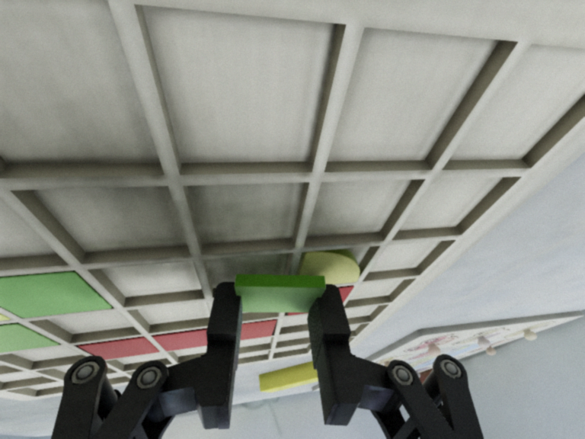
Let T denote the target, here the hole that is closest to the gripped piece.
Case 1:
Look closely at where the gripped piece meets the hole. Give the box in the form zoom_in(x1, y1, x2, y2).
zoom_in(170, 160, 440, 430)
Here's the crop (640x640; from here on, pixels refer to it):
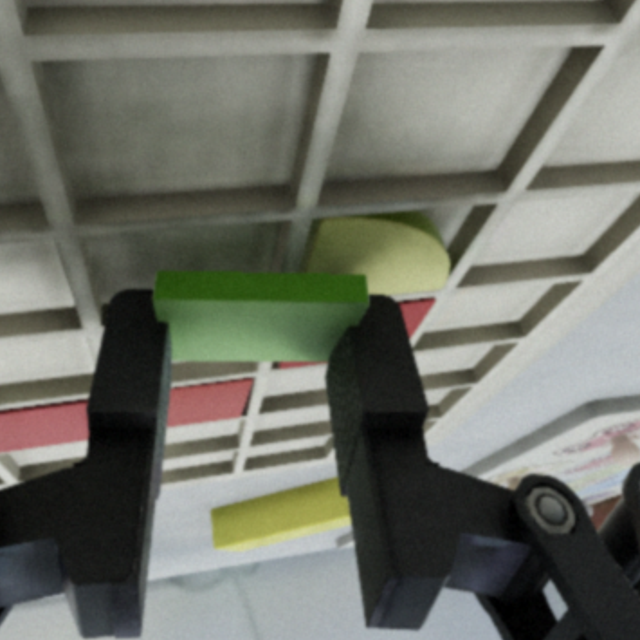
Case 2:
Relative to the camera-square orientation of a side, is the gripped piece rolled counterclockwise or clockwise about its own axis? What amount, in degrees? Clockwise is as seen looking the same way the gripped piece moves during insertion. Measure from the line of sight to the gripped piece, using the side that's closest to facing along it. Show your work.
Across its leading end, its midline runs from (162, 307) to (350, 310)
Square to the camera, that would run from (163, 309) to (350, 308)
So it's rolled about 3° clockwise
Final answer: clockwise, 3°
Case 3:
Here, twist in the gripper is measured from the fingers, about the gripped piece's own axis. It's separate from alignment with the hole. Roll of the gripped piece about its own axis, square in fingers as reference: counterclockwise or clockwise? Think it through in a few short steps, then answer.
Across its leading end, its midline runs from (162, 307) to (350, 310)
Square in the fingers, that would run from (162, 306) to (349, 311)
So it's rolled about 2° counterclockwise
Final answer: counterclockwise
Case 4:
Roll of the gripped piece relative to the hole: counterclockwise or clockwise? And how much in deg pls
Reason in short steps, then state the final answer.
Across its leading end, its midline runs from (162, 307) to (350, 310)
Matched to the hole, that would run from (162, 306) to (349, 311)
So it's rolled about 2° counterclockwise
Final answer: counterclockwise, 2°
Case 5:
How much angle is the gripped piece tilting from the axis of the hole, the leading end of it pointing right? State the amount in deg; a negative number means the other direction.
8
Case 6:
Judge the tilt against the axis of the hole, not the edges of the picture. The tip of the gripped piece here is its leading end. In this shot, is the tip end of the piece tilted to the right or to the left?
It's tilted to the right.
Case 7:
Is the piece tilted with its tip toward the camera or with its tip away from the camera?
It's tilted 4° with its tip toward the camera.
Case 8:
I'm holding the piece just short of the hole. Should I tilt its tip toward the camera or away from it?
Away from the camera.
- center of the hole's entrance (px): (188, 277)
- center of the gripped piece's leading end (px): (257, 308)
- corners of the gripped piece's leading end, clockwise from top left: (154, 270), (368, 274), (335, 338), (168, 336)
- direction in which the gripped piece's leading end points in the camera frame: [-0.02, -0.83, 0.56]
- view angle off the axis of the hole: 63°
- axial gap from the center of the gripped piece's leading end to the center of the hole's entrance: 6.1 mm
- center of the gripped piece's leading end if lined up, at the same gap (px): (191, 318)
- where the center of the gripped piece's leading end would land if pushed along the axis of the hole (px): (251, 269)
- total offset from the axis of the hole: 9.0 mm
